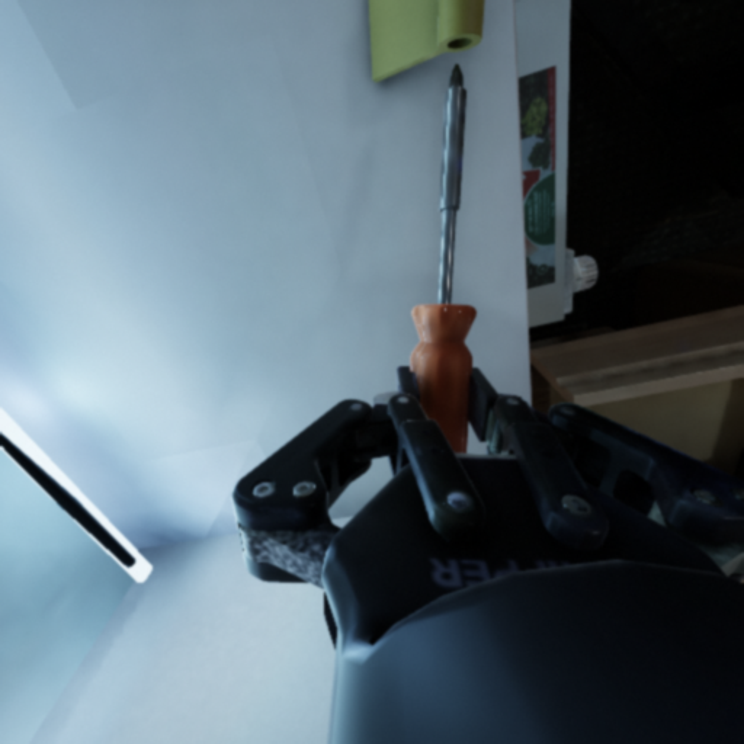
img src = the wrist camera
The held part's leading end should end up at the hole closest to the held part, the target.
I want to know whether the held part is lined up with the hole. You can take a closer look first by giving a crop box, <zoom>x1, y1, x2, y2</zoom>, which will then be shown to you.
<zoom>390, 10, 540, 160</zoom>
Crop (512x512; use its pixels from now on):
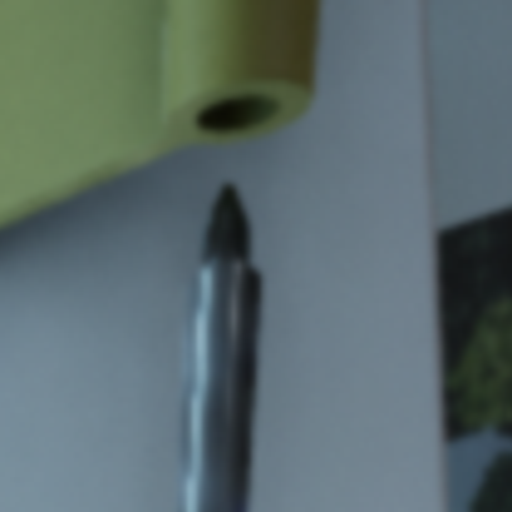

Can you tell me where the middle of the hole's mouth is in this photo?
x=237, y=114

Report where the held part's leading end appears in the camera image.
x=229, y=185

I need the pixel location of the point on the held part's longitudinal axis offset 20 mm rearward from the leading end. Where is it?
x=219, y=361

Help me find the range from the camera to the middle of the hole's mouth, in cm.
19.7 cm

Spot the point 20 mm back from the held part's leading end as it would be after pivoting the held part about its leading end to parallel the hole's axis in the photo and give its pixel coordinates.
x=220, y=382

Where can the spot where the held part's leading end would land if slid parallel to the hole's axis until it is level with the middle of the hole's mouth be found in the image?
x=232, y=116

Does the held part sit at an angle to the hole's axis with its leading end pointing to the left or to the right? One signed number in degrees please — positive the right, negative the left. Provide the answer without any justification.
0.6

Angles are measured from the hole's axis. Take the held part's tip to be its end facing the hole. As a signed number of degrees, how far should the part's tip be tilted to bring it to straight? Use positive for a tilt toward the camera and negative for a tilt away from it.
+19.2°
